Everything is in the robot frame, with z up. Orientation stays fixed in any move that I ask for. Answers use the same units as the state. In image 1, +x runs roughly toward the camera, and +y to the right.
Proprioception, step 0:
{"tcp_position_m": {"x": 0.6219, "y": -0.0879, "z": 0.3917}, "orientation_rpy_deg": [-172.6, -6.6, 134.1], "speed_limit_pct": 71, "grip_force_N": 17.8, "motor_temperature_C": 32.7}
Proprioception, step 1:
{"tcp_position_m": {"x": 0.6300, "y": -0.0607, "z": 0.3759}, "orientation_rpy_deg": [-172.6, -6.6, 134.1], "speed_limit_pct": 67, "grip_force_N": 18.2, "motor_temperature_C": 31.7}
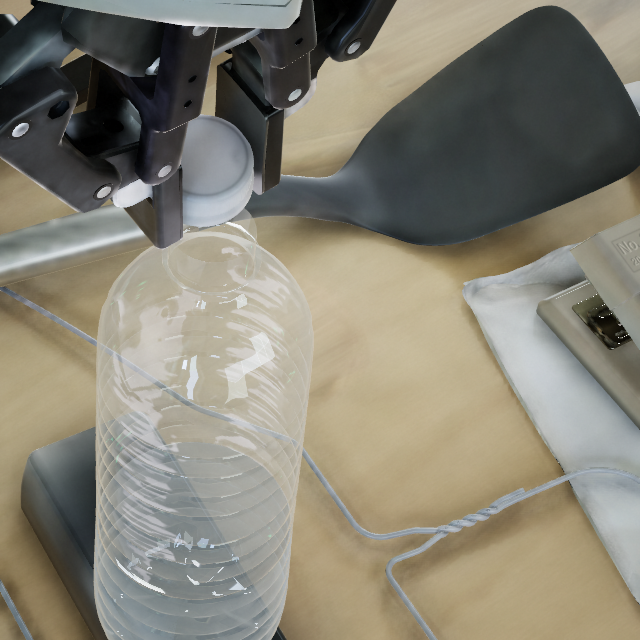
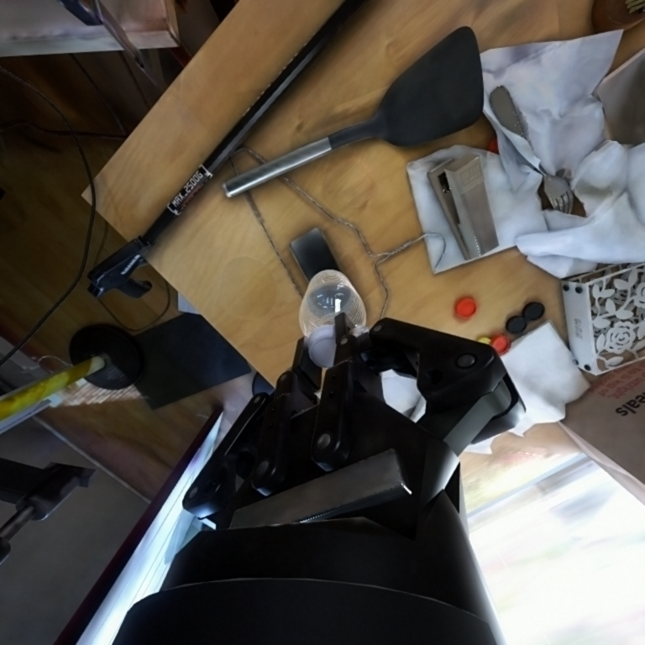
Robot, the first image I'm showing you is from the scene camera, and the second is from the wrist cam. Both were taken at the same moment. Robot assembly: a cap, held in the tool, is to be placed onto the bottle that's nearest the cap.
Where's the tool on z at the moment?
0.3759 m
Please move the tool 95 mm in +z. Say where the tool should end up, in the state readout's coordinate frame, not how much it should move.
{"x": 0.6300, "y": -0.0607, "z": 0.4709}
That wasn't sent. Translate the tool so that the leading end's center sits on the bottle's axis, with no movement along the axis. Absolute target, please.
{"x": 0.6299, "y": -0.0564, "z": 0.3759}
